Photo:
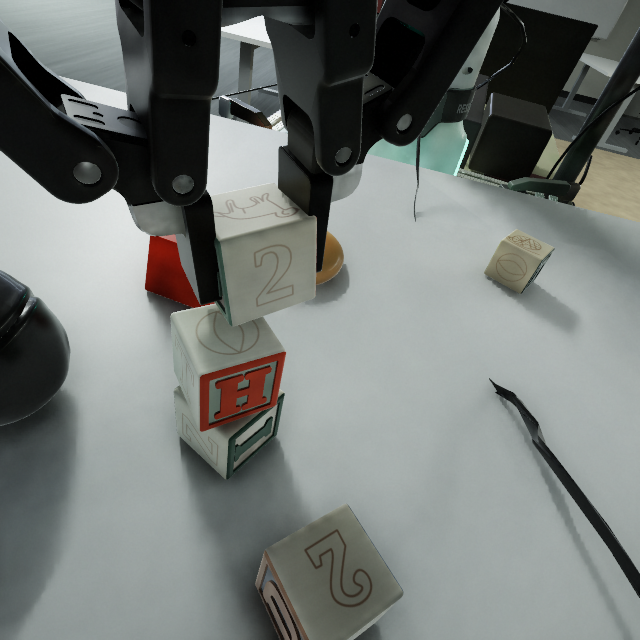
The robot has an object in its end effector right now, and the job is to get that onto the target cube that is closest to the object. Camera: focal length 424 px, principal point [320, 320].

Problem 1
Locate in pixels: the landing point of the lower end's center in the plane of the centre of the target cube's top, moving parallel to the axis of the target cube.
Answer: [254, 309]
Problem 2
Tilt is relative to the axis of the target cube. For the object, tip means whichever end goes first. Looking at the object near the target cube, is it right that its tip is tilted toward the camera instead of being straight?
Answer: Yes
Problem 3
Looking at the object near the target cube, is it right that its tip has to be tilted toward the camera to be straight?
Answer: No
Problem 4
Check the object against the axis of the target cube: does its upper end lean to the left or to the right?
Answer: left
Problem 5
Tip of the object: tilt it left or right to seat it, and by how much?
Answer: Left by 9°
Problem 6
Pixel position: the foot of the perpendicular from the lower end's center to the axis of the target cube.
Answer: [229, 311]
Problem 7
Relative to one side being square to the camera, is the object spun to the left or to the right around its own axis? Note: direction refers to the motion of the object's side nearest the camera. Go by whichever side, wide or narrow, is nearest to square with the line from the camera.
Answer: right
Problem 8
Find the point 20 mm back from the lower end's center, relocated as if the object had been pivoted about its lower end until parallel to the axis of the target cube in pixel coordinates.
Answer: [262, 240]
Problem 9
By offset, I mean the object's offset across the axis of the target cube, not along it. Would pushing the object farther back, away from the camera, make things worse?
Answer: Yes
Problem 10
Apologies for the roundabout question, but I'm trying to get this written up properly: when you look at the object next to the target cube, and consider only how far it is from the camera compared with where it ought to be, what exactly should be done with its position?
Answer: Move it closer to the camera
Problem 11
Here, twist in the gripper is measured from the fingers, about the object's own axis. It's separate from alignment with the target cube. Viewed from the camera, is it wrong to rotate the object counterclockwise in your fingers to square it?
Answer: Yes
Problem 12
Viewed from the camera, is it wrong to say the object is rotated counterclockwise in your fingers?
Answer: No
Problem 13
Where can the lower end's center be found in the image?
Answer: [256, 289]
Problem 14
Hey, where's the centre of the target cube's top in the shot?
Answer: [227, 331]
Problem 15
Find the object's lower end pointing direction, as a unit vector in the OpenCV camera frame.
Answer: [-0.02, 0.76, 0.65]
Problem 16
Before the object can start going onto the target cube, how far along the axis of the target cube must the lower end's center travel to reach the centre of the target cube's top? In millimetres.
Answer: 8.9 mm
